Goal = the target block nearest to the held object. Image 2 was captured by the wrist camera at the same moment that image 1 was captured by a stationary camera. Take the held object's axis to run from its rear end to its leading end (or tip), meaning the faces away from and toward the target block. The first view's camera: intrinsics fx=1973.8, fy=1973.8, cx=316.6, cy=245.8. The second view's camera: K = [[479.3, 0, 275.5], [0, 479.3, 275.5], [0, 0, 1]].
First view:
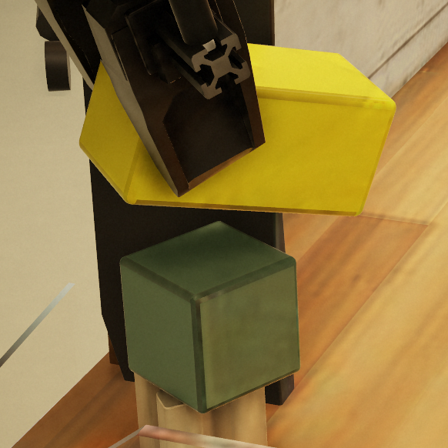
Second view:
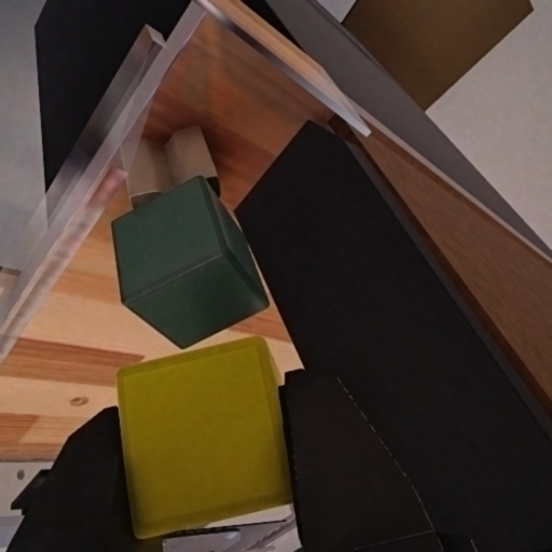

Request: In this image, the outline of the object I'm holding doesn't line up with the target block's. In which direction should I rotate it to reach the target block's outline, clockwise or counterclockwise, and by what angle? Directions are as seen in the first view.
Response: Counterclockwise, 12°.
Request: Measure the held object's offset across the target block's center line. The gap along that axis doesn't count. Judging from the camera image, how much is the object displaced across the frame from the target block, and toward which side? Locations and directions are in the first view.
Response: 4.0 mm toward the right
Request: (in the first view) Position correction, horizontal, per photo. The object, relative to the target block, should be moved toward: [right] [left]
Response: Left
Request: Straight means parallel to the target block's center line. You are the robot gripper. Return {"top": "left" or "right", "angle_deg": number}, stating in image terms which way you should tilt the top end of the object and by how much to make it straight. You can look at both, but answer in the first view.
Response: {"top": "left", "angle_deg": 19}
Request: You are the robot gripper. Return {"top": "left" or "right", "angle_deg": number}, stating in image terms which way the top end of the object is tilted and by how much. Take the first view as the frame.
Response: {"top": "right", "angle_deg": 19}
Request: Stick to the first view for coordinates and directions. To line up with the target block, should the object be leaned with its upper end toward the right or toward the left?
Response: Its upper end should be leaned toward the left.
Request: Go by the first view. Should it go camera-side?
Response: Yes.
